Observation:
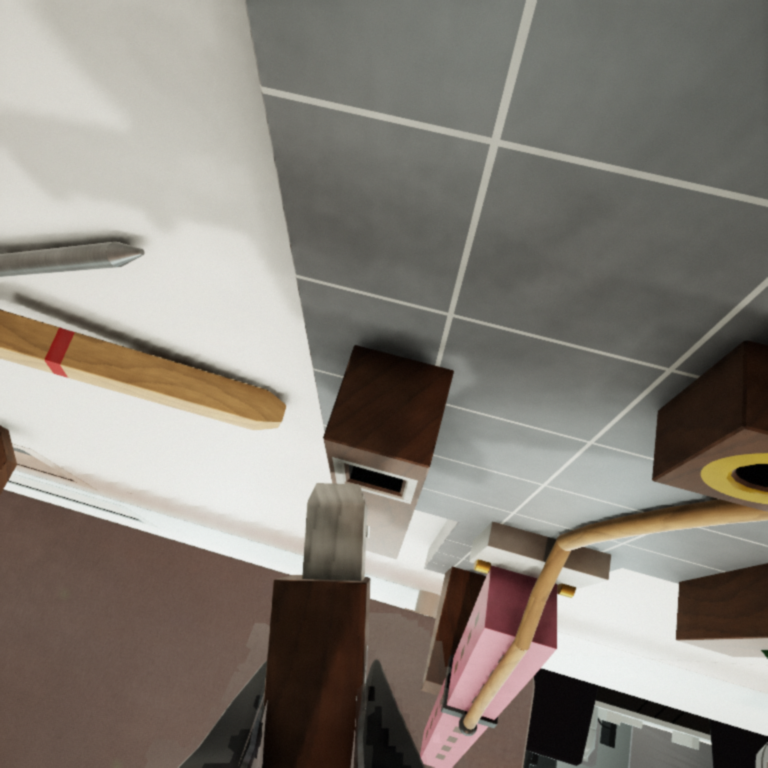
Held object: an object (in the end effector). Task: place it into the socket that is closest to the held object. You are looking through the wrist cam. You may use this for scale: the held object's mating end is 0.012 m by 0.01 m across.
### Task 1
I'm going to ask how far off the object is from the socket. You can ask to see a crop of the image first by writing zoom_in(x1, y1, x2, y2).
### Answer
zoom_in(110, 380, 460, 730)
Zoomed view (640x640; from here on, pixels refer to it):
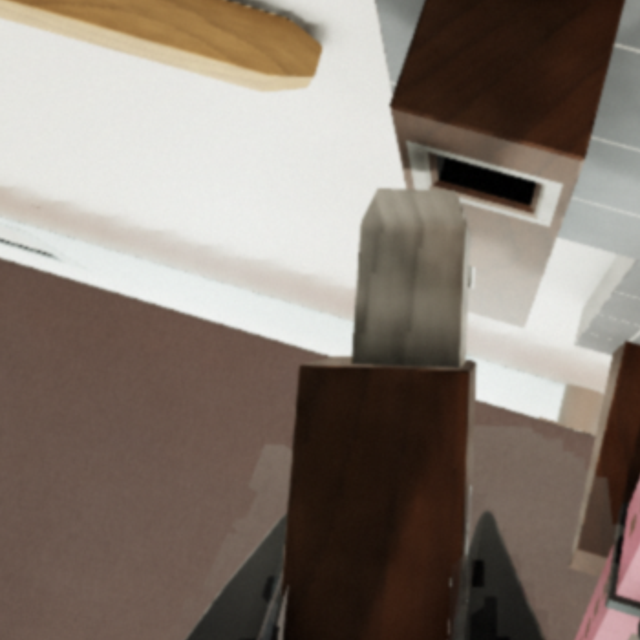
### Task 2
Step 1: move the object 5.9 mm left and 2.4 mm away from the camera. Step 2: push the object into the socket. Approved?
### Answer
No. That move goes the wrong way. Swing the object's tail end 14.4° left and 7.5° toward the camera, pivoting on its leading end. Shift the object 5.9 mm right and 2.4 mm away from the camera. Then push it straight in.
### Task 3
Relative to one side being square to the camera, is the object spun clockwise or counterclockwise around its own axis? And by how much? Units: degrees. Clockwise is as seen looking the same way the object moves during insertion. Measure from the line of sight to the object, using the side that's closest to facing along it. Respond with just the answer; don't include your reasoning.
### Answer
Counterclockwise, 4.9°
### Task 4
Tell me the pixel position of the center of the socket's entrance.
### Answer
(482, 186)
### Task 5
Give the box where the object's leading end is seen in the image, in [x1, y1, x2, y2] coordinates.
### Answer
[371, 187, 464, 201]
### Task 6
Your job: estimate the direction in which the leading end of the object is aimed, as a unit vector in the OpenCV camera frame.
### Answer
[0.03, -0.96, 0.28]
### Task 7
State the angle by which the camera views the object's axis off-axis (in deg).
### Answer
84.1°
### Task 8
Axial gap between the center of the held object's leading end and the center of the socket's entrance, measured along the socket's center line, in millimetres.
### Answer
3.3 mm
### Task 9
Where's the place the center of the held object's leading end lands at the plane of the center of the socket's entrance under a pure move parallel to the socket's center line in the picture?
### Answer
(429, 164)
